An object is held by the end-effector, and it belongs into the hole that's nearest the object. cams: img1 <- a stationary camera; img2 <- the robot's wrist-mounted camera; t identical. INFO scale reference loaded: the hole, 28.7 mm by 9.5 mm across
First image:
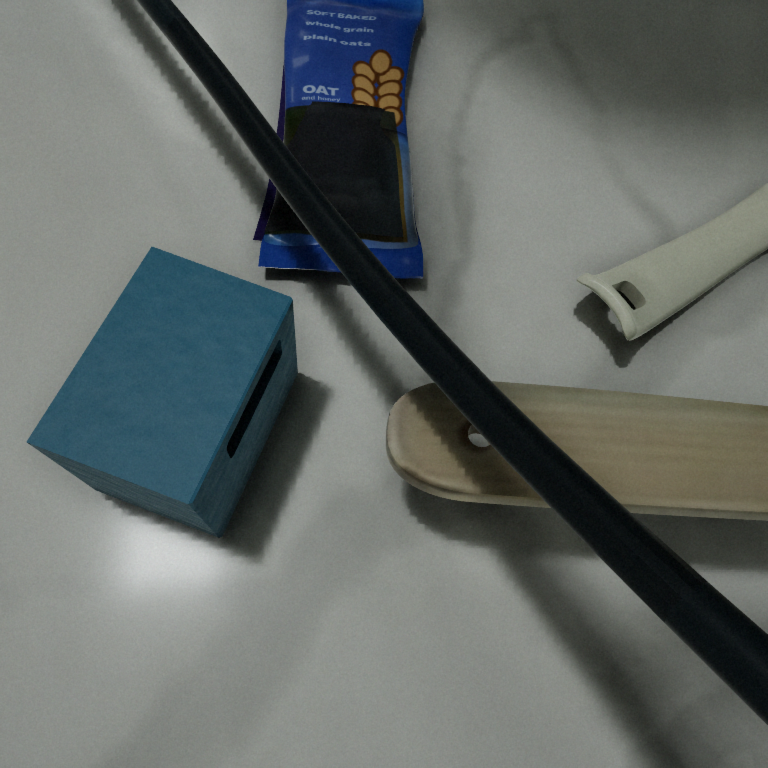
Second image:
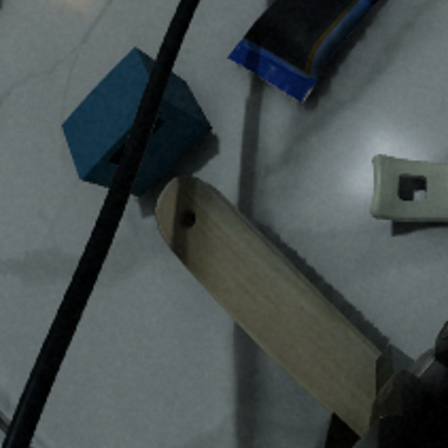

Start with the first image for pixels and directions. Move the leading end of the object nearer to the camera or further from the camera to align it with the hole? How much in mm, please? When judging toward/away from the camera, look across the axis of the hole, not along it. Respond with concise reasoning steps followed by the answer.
The first image: leading end at (386, 432), hole at (256, 397)
The second image: leading end at (169, 190), hole at (136, 141)
Let g be the gap along the axis, d the offset away from the first image's camera, and s the offset downward in the first image
s ≈ -3.0 mm
In the first image it looks 30.1 mm out along the axis: 0.97 g + 0.23 d = 30.1
In the second image it looks 3.5 mm across the axis (right is positive): 0.73 d - 0.69 s = 3.5
Solving: g = 30.6 mm, d = 2.0 mm
Answer: 2.0 mm nearer
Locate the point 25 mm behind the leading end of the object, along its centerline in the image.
(495, 442)
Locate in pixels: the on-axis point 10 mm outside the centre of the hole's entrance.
(296, 413)
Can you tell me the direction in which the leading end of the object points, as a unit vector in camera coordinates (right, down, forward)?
[-1.00, -0.09, 0.03]
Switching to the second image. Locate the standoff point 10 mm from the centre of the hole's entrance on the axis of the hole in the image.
(143, 158)
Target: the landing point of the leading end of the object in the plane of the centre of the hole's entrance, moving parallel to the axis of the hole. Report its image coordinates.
(143, 136)
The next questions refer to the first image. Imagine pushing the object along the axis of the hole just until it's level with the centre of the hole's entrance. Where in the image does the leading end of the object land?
(262, 386)
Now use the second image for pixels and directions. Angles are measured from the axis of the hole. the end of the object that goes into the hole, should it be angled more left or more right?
right
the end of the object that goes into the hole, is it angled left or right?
left
